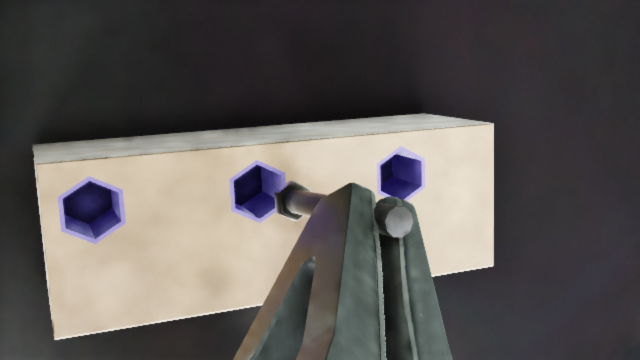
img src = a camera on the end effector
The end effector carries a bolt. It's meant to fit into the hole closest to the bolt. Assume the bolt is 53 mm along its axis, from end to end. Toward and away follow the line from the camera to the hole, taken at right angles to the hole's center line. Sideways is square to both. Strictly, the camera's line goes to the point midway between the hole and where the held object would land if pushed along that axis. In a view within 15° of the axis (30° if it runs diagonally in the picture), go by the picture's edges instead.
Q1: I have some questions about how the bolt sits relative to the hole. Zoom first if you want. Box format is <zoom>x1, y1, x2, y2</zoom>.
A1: <zoom>170, 120, 360, 310</zoom>
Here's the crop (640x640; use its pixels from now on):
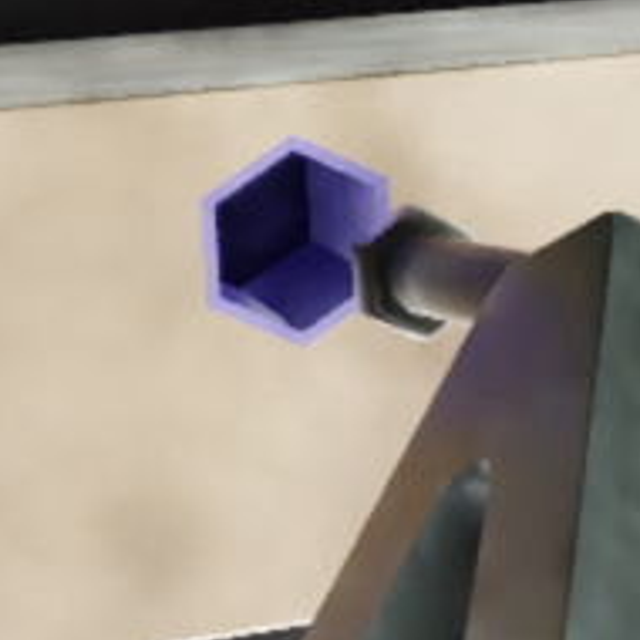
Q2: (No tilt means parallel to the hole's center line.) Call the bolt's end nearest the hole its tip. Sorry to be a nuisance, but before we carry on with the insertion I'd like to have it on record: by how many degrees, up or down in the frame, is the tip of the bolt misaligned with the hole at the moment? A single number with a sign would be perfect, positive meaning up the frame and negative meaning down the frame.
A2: -6°
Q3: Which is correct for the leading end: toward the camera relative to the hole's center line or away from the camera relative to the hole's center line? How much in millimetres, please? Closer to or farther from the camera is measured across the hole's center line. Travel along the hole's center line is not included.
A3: Away, 6.8 mm
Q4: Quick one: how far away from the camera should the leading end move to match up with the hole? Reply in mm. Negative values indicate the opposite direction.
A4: -6.8
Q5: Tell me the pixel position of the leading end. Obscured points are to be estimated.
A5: (404, 270)
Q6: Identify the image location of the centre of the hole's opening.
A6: (298, 241)
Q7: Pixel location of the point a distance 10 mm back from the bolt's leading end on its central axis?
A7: (457, 280)
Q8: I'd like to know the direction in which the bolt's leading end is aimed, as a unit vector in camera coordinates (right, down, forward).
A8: [-0.39, -0.04, 0.92]
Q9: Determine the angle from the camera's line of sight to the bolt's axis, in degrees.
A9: 21 deg
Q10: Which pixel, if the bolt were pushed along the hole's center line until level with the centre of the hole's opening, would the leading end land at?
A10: (389, 262)
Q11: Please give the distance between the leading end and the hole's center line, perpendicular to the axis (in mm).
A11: 7.0 mm
